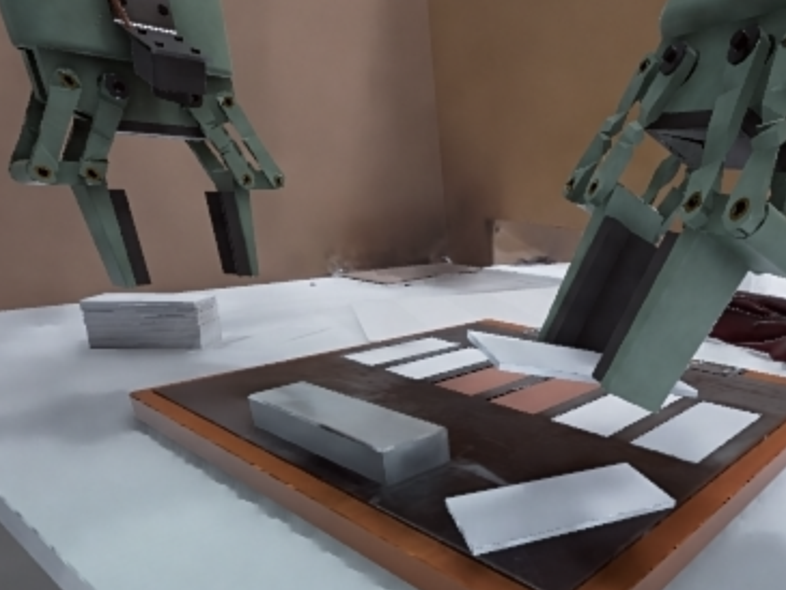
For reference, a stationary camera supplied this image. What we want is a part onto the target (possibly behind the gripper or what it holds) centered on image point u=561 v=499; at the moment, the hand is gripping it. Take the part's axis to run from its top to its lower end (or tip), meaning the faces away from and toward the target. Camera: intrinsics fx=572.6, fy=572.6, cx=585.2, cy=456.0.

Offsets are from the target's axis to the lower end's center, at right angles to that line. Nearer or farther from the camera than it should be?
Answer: farther
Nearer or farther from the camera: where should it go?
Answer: nearer
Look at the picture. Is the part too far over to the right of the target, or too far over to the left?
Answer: right
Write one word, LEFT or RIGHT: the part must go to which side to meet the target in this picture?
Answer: LEFT
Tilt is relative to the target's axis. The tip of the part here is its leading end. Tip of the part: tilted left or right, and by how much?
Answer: Left by 14°
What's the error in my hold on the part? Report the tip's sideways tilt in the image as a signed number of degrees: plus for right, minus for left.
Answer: -14°
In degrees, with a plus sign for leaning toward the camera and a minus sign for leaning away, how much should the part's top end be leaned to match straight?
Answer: +3°
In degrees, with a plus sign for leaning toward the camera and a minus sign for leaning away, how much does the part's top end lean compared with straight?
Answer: -3°
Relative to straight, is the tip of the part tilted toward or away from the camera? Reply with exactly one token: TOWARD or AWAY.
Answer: TOWARD
